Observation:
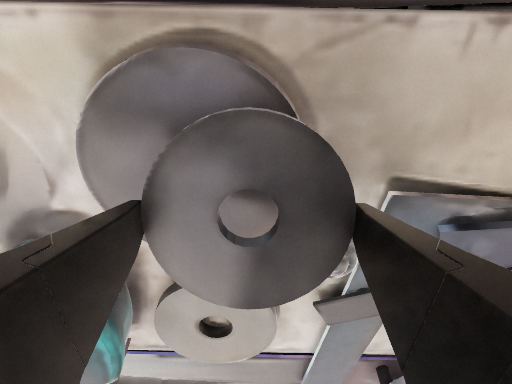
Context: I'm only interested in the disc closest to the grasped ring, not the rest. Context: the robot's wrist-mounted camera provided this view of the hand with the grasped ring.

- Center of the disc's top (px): [193, 168]
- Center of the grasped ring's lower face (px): [248, 210]
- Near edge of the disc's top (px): [210, 49]
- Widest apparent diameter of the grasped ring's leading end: 203 px
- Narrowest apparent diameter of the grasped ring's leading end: 189 px
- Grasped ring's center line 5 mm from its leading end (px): [248, 216]
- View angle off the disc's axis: 30.1°
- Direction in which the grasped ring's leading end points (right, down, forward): [0.00, -0.31, 0.95]
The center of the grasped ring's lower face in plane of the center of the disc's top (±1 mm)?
No
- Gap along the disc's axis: 29.6 mm
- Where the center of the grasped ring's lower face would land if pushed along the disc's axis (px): [250, 171]
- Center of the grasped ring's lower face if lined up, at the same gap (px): [180, 207]
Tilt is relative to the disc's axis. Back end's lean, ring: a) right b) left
b
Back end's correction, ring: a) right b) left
a
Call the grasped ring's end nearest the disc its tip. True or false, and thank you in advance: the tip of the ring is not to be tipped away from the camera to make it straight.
True
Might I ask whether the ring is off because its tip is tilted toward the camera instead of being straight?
No
